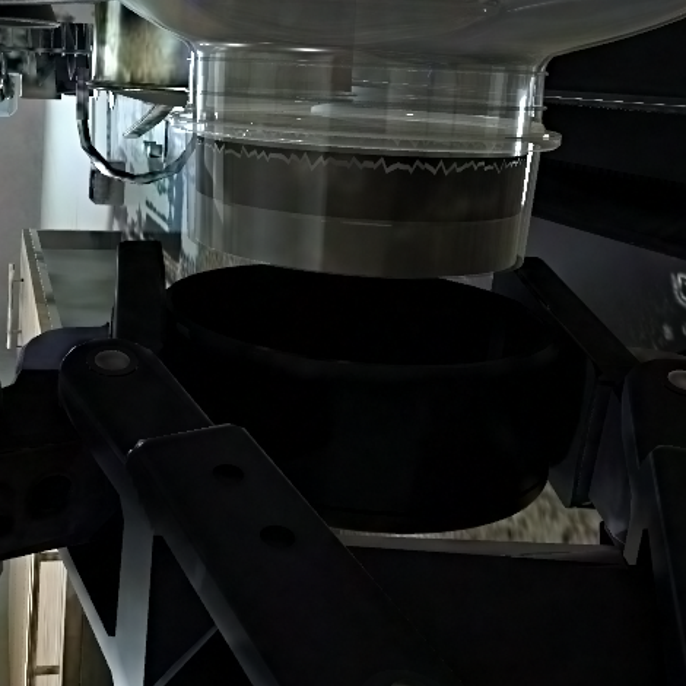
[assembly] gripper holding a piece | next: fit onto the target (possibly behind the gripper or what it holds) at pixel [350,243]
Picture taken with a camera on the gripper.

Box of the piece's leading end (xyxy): [160, 262, 559, 369]
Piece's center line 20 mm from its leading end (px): (343, 441)
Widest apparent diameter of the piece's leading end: 401 px
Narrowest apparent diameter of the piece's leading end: 100 px
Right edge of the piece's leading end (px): (556, 325)
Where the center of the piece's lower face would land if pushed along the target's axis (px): (355, 253)
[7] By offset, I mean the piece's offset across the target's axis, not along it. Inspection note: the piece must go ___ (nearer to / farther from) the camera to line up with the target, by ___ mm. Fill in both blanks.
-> Farther from, 8 mm
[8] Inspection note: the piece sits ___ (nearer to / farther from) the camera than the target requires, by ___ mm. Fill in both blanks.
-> Nearer to, 8 mm
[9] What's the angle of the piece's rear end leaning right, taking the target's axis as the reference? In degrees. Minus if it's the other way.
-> 0
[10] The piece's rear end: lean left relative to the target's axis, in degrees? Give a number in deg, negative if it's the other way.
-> 0
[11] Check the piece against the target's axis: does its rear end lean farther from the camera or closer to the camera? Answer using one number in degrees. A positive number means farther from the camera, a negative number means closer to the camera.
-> 2
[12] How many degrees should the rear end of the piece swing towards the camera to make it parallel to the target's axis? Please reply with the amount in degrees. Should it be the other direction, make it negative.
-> 2
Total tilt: 2°
